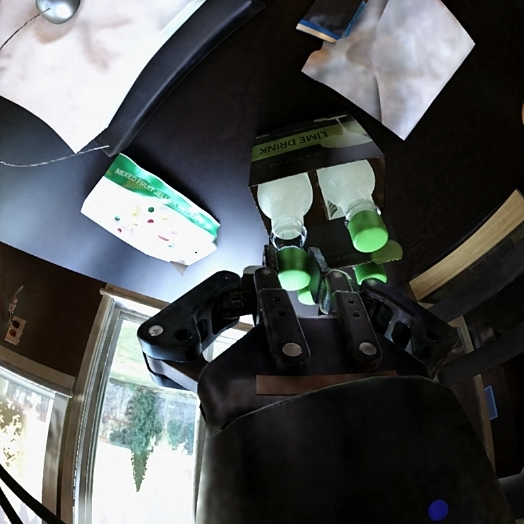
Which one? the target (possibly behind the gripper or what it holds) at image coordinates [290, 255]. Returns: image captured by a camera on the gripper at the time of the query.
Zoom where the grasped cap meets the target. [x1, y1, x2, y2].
[240, 220, 340, 320]
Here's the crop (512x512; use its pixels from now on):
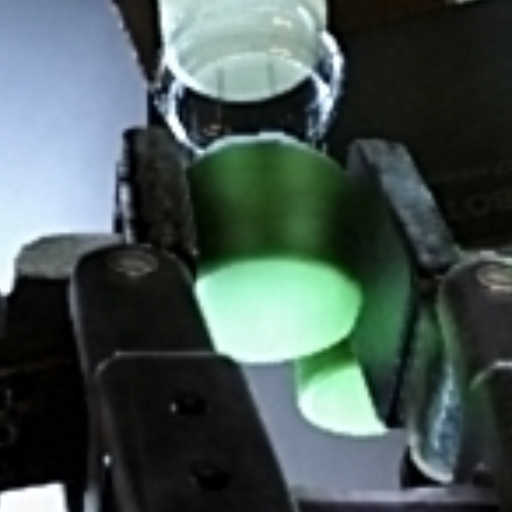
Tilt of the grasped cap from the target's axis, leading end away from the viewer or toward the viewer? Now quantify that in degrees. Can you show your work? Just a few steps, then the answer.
If it were straight, the grasped cap would be seen about 50° from end-on
It's seen about 52° from end-on
Its tail end leans 52 - 50 = 2° away from the viewer, so its leading end points toward the viewer
Final answer: 2° toward
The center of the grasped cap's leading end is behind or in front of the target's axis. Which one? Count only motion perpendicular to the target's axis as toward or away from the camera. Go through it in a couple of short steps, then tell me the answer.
Leading end at (259, 200), target at (256, 182)
Gap along the axis ≈ 5.4 mm
Pushed straight on, it lands at (257, 170)
Its miss has a component of 12.2 px toward the viewer
Scale that way ≈ 4.87 px/mm
Offset = 12.2 / 4.87 = 2.5 mm
Final answer: In front
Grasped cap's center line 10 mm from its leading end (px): (263, 262)
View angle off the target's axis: 49°
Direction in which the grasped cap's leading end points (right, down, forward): [0.01, -0.79, 0.62]
